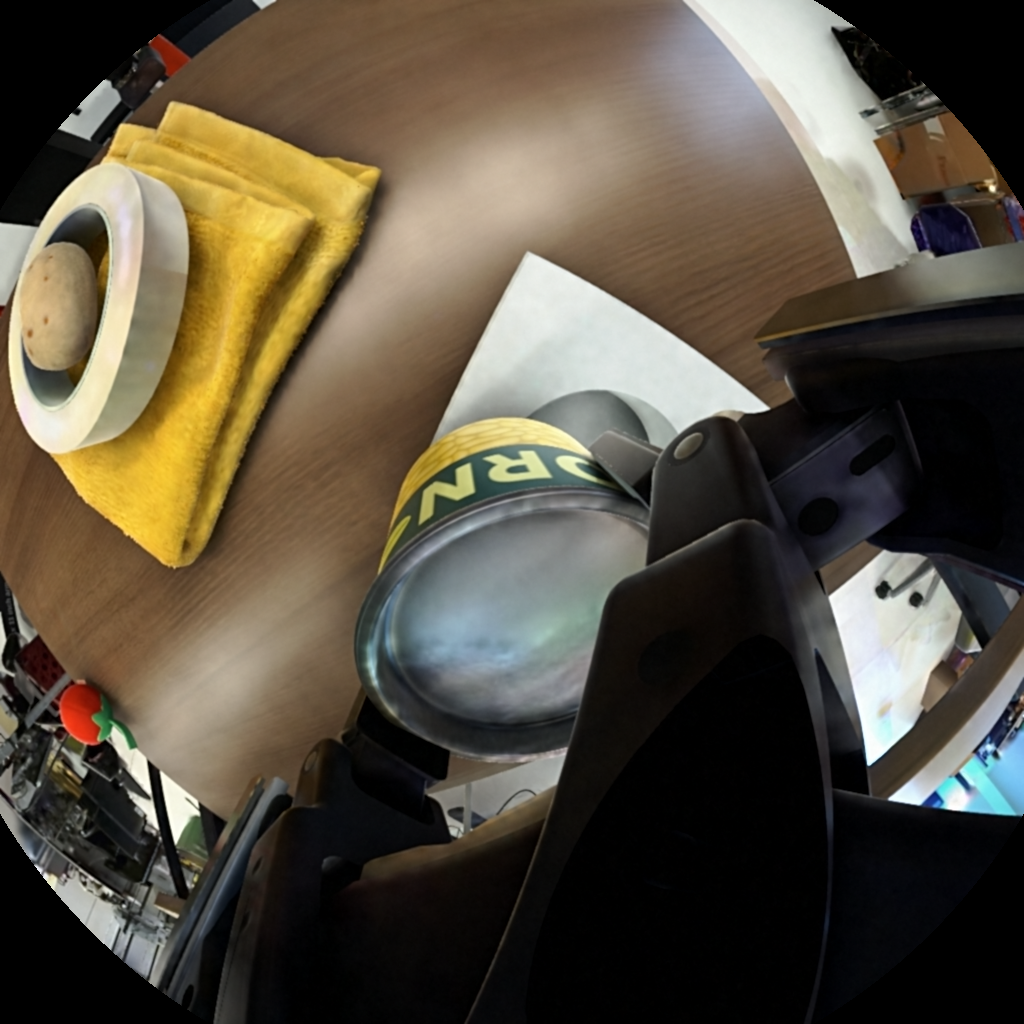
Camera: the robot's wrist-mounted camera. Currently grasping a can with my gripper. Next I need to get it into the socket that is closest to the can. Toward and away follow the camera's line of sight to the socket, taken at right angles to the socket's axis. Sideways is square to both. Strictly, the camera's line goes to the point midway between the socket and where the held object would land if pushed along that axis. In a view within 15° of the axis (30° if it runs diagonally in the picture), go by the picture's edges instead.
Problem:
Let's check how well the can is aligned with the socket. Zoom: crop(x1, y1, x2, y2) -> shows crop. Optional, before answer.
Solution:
crop(180, 190, 790, 800)
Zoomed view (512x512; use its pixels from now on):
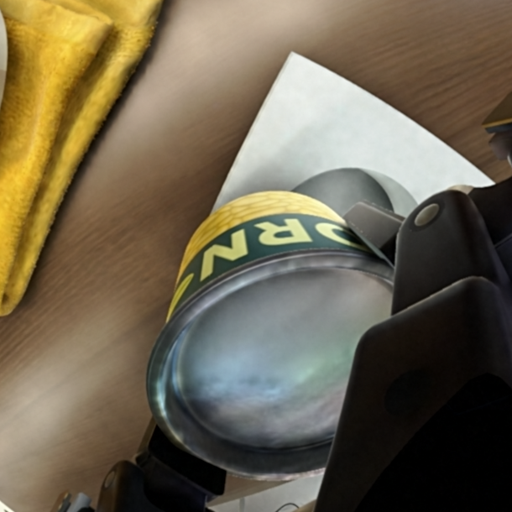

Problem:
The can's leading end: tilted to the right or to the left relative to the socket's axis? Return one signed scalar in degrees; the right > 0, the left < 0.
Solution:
-2

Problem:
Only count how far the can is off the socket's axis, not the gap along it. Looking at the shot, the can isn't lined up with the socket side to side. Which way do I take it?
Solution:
Right

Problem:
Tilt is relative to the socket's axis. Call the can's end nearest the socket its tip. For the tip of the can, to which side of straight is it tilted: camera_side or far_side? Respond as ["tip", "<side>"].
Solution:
["tip", "camera_side"]

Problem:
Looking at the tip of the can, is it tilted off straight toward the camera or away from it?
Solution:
Toward

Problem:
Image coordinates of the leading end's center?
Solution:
(272, 281)

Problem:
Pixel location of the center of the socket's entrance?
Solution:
(349, 257)

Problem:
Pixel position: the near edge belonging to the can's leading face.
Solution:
(231, 200)

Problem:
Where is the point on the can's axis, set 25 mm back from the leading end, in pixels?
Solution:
(284, 320)

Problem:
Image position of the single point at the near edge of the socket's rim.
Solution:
(315, 175)

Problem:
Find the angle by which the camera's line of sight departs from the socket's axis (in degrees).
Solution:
24

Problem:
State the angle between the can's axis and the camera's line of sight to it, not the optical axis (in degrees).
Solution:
28

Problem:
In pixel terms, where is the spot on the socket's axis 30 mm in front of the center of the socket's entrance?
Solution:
(377, 291)

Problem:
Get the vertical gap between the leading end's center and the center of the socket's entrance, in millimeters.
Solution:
3.6

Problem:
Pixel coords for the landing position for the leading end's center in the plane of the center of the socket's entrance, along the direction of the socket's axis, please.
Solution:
(272, 277)

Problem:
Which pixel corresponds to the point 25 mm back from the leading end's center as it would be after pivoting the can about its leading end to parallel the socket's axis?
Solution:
(277, 315)

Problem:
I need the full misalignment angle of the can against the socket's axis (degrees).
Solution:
6
